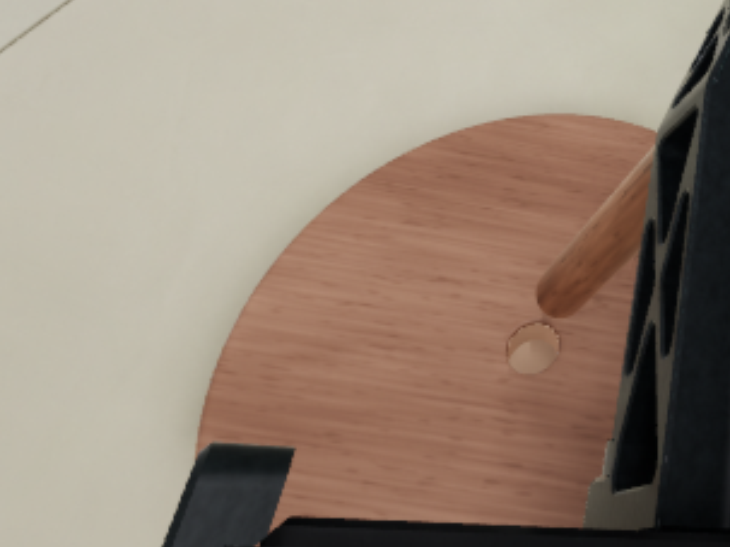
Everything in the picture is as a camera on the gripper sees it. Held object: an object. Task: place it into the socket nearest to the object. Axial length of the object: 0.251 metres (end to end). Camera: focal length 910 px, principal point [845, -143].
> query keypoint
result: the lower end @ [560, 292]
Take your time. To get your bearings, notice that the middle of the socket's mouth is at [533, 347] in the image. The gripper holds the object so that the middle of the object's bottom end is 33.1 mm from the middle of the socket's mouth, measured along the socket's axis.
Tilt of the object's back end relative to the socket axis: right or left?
Right
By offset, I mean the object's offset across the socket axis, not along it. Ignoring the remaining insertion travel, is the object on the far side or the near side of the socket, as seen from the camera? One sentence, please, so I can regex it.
It is on the near side.
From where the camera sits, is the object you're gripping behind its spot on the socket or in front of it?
In front
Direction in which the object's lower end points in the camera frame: [-0.48, 0.60, 0.64]
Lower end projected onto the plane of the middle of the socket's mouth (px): [558, 355]
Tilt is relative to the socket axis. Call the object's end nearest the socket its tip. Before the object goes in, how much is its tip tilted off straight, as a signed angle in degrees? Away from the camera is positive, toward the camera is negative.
+12°
